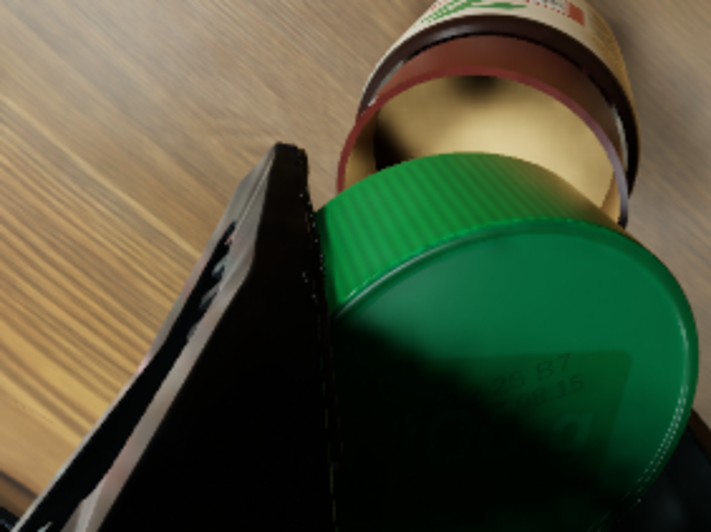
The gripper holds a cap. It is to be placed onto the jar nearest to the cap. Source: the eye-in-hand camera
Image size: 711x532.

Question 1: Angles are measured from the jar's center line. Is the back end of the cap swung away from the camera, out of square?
No
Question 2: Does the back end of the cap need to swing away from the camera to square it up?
Yes
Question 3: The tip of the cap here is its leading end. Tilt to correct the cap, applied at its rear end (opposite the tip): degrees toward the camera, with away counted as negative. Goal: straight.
-10°
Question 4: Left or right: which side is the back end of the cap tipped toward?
Right
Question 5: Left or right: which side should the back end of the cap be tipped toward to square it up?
Left
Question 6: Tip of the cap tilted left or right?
Left
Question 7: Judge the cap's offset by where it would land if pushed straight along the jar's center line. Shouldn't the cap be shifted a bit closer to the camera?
Yes
